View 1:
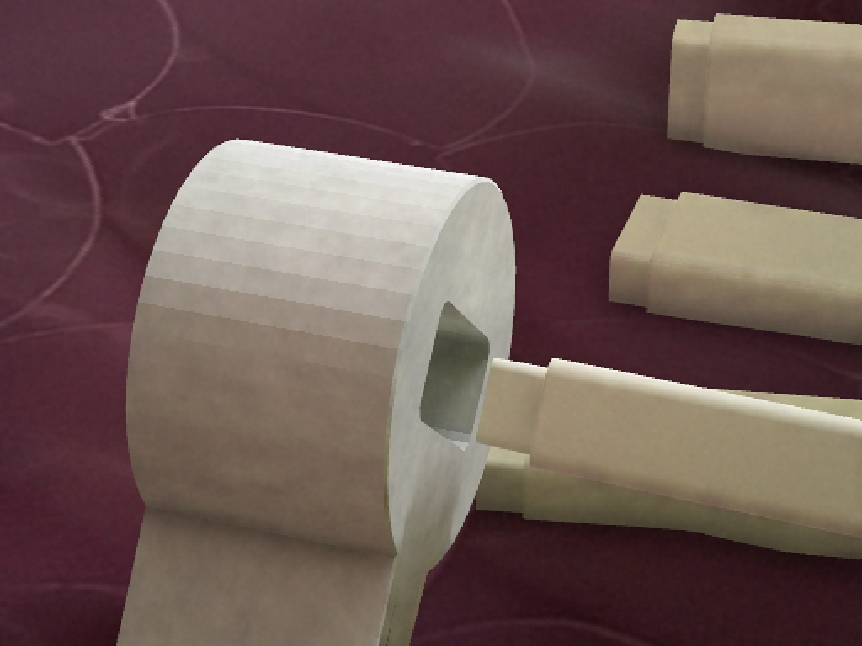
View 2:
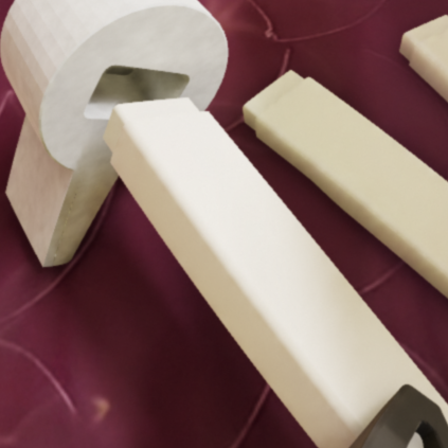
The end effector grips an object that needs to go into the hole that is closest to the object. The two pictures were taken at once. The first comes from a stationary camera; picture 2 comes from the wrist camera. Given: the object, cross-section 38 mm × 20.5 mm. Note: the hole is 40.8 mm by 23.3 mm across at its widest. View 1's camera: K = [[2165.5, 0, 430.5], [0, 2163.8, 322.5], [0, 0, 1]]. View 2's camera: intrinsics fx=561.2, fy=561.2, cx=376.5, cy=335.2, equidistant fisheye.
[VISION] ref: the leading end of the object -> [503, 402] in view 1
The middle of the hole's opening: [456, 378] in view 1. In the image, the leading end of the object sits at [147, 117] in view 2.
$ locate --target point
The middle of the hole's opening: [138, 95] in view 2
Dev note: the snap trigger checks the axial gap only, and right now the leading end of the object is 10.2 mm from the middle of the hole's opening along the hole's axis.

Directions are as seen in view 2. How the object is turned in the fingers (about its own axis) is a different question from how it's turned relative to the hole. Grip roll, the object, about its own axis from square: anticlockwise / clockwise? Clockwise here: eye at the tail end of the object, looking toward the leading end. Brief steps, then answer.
Across its leading end, its midline runs from [140, 134] to [154, 100]
Square in the fingers, that would run from [137, 134] to [157, 100]
So it's rolled about 9° anticlockwise
Answer: Anticlockwise

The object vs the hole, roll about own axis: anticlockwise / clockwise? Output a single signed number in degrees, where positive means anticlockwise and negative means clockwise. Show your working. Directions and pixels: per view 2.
Across its leading end, its midline runs from [140, 134] to [154, 100]
Matched to the hole, that would run from [137, 134] to [157, 100]
So it's rolled about 9° anticlockwise
Answer: 9

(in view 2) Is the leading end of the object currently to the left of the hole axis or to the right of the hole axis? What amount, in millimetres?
2.3 mm left

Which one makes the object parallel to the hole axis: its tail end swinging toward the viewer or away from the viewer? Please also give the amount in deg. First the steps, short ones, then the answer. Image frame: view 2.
Leading end at [147, 117]
50 mm back along its center line: [219, 214]
If it were straight, that would be at [217, 212]
The difference has a component of 2.4 px away from the viewer
At about 1.39 px/mm, that's 2.4 / 1.39 = 1.7 mm
Its tail end leans asin(1.7 / 50) = 2° that way, so its leading end points toward the viewer
Answer: 2° toward
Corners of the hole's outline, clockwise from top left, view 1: [444, 296], [492, 342], [467, 453], [416, 418]
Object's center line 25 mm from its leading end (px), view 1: [629, 428]
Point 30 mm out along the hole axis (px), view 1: [605, 405]
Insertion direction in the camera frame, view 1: [-0.94, -0.17, 0.28]
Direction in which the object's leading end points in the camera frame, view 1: [-0.95, -0.19, 0.26]
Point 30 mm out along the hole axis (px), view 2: [176, 145]
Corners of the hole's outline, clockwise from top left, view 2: [107, 64], [193, 75], [164, 121], [80, 118]
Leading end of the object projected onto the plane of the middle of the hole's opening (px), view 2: [135, 101]
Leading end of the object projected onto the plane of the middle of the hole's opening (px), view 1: [453, 393]
